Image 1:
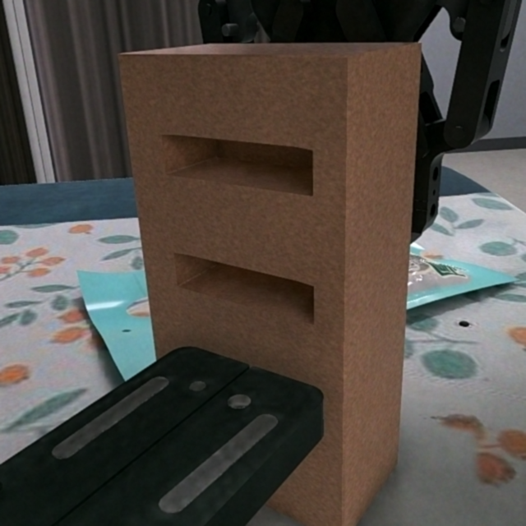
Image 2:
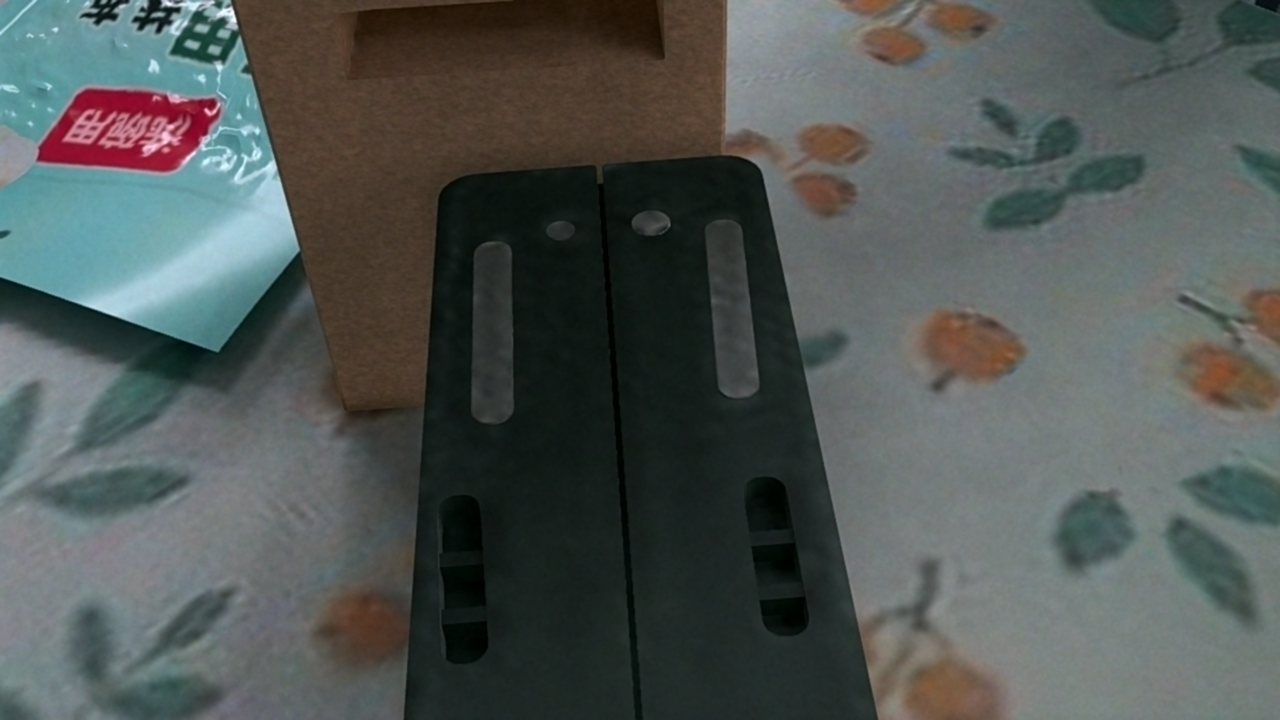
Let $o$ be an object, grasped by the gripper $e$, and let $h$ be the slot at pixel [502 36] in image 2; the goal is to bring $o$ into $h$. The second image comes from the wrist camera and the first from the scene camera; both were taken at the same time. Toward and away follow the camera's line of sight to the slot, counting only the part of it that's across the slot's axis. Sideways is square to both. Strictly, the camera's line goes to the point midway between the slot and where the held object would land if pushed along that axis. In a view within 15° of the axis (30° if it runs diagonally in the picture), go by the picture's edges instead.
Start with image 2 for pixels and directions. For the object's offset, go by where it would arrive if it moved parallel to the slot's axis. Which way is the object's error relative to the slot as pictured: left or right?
Right

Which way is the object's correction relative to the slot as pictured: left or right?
Left

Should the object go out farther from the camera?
No

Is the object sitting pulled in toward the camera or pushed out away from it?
Pushed out away from the camera, 24.4 mm.

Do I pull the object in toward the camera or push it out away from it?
Pull it in toward the camera, 24.4 mm.
